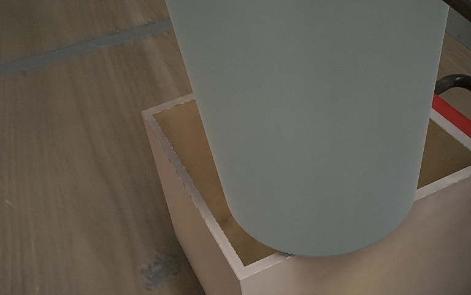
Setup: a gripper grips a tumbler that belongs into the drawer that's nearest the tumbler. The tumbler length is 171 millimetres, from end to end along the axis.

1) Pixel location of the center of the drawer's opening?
(301, 135)
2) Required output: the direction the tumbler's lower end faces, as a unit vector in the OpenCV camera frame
[0.14, 0.72, 0.68]
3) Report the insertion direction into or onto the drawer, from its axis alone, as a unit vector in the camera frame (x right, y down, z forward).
[0.12, 0.76, 0.64]
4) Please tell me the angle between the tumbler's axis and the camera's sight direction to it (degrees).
43 deg
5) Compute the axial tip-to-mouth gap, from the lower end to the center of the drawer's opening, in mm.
3.9 mm
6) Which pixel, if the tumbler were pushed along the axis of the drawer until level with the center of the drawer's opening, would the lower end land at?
(318, 189)
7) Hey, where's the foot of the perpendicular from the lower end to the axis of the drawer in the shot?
(301, 128)
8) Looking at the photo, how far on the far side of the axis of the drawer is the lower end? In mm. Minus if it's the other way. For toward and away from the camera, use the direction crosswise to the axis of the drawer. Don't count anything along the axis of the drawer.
-33.2
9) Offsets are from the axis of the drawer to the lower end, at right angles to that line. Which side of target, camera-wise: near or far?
Near.
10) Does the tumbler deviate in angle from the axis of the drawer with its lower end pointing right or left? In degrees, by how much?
Right, 1 deg
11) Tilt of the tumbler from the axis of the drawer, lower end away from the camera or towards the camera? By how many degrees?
Away, 3 deg
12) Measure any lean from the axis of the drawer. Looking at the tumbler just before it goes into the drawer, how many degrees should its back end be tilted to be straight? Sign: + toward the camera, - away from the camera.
-3°
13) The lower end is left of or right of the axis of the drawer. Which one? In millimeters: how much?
Right, 5.8 mm
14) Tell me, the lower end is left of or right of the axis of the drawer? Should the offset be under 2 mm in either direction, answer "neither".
Right
